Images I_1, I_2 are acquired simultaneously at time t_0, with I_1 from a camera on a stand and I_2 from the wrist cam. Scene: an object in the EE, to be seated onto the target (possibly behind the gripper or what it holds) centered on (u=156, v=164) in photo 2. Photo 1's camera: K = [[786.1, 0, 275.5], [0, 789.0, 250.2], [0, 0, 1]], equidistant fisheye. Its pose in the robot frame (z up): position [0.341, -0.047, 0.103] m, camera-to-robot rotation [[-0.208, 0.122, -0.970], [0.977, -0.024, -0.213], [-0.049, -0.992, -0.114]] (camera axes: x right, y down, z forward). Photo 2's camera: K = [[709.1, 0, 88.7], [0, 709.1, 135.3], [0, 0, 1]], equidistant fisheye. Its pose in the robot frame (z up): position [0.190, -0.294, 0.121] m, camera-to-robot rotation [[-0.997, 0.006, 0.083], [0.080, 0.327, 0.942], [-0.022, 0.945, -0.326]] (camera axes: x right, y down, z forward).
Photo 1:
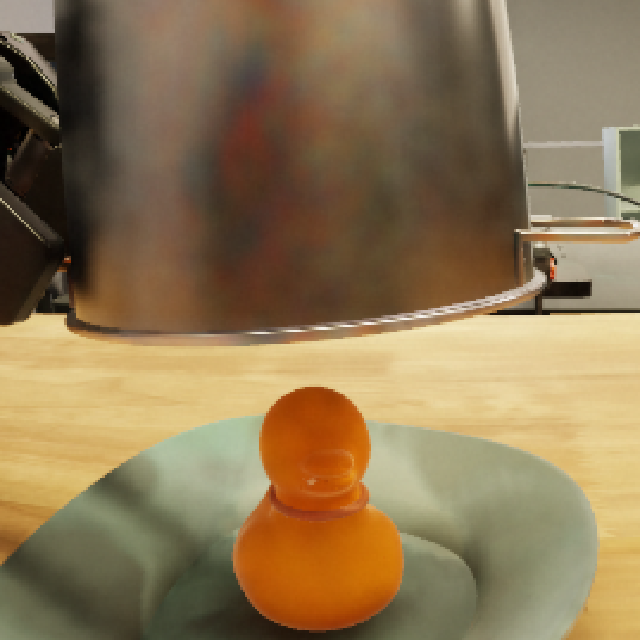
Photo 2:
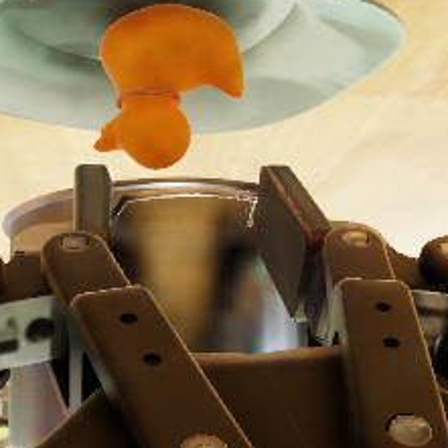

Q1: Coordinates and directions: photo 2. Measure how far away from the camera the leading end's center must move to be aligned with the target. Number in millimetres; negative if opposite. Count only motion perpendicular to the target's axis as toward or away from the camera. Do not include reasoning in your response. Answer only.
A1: 0.5

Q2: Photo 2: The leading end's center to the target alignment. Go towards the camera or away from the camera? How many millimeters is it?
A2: 0.5 mm away

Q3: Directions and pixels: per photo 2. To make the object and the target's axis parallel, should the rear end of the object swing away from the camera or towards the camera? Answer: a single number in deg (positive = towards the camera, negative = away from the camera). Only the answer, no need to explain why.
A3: -3
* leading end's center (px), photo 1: [305, 299]
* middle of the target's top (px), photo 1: [311, 393]
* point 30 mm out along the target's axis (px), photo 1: [305, 249]
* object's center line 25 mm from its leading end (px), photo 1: [293, 175]
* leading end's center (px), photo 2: [155, 225]
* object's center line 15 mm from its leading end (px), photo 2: [157, 271]
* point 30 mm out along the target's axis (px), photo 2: [156, 256]
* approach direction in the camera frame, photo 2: [0.02, -0.95, 0.33]
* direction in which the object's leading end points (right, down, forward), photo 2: [-0.01, -0.92, 0.38]
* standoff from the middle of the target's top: 19.9 mm
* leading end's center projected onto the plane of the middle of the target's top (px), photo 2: [155, 164]
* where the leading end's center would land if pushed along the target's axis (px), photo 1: [309, 394]

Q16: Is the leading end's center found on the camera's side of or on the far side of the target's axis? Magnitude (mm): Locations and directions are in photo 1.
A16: 0.2 mm to the camera's side
